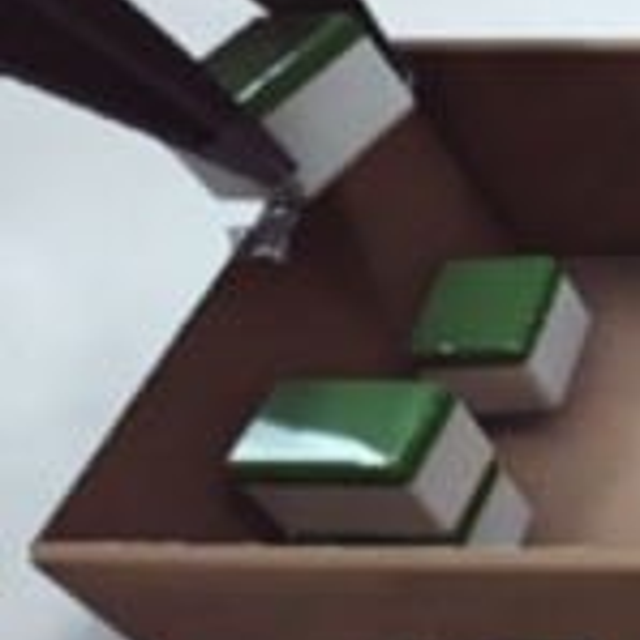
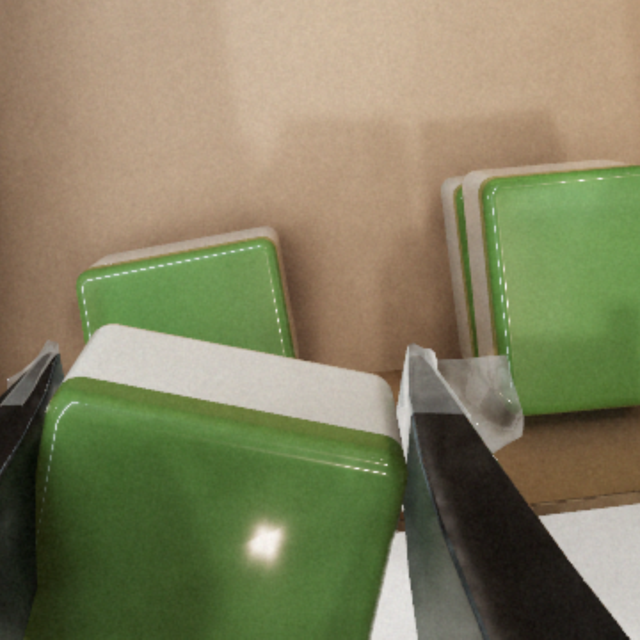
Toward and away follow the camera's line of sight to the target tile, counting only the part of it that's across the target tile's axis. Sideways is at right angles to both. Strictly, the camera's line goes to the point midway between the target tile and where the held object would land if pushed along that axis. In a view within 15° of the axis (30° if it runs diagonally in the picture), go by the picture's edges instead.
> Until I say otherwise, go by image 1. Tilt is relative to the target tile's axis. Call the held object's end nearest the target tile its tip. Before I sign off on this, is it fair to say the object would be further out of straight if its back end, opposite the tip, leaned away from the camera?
Yes

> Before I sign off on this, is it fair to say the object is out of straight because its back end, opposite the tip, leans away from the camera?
Yes

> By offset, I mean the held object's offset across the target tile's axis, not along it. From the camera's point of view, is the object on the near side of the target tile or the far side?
The near side.

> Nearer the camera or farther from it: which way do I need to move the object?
Farther from it.

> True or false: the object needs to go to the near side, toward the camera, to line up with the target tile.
False

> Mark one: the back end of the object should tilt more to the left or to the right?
right

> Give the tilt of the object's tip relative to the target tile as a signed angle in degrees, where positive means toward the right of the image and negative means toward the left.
+6°

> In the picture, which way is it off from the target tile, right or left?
left

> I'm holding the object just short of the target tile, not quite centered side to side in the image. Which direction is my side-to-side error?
Leftward.

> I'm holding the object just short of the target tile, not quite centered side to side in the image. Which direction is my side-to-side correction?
Rightward.
